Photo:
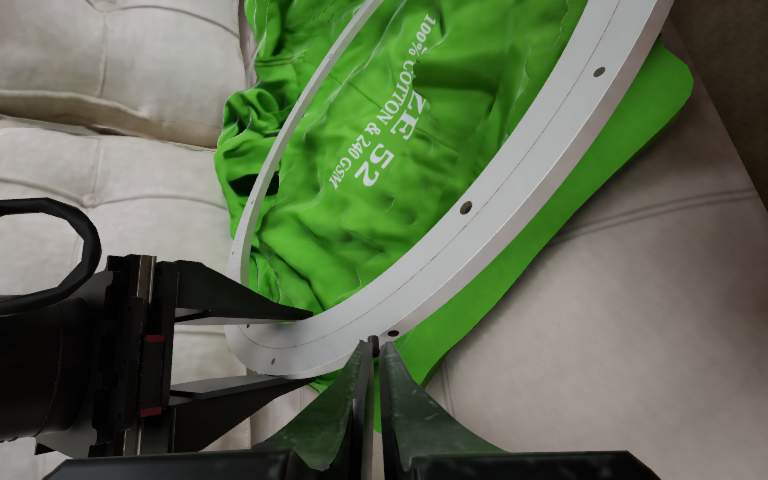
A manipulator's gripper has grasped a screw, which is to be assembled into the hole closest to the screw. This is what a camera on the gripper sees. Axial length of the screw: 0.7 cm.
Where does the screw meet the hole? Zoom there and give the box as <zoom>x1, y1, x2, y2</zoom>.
<zoom>320, 310, 420, 410</zoom>
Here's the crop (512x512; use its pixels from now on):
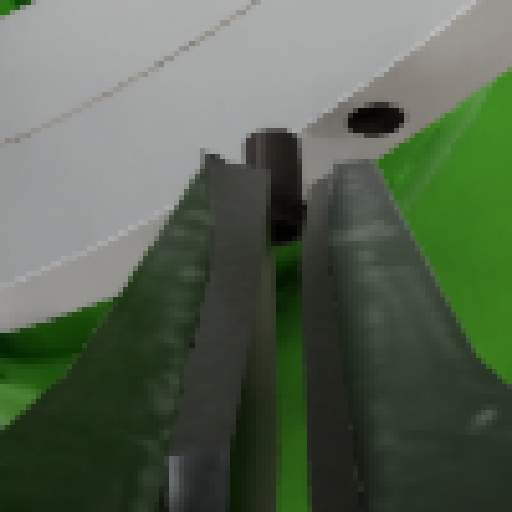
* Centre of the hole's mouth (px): [376, 120]
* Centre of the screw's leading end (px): [271, 145]
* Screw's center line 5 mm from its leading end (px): [275, 206]
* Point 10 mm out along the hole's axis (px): [389, 240]
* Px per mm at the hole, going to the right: 13.4
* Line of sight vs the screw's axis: 58°
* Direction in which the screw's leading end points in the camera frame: [-0.07, -0.70, 0.71]
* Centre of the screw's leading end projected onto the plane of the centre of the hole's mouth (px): [269, 110]
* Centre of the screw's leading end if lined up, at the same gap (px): [379, 154]
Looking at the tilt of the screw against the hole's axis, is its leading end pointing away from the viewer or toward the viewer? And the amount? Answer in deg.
0°
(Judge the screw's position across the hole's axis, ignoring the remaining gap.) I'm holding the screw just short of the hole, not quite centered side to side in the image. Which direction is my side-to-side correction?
Rightward.
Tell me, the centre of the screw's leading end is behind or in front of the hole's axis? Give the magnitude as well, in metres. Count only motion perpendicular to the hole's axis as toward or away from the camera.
In front, 0.0025 m
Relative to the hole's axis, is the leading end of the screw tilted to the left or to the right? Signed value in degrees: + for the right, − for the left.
0
